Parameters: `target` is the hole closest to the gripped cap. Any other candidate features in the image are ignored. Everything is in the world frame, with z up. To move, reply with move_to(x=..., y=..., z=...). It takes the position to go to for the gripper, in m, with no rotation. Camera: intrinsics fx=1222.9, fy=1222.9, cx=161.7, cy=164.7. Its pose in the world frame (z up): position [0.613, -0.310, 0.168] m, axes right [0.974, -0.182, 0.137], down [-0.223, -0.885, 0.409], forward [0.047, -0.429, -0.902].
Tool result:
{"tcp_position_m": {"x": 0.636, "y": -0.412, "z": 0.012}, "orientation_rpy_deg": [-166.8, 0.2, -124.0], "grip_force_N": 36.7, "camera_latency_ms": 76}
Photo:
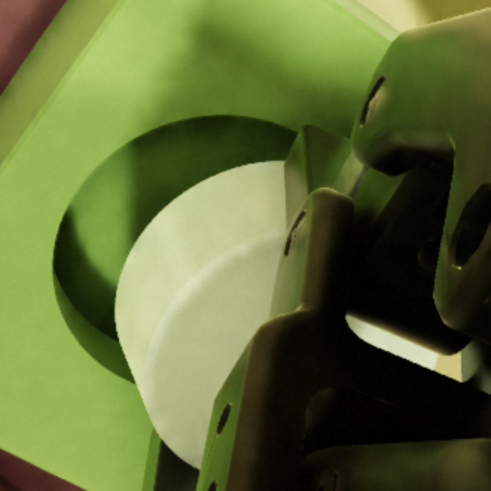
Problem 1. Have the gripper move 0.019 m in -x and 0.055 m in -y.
move_to(x=0.617, y=-0.467, z=0.012)
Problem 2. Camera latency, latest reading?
76 ms
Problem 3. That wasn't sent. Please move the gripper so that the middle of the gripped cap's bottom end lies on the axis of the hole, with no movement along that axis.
move_to(x=0.630, y=-0.407, z=0.012)
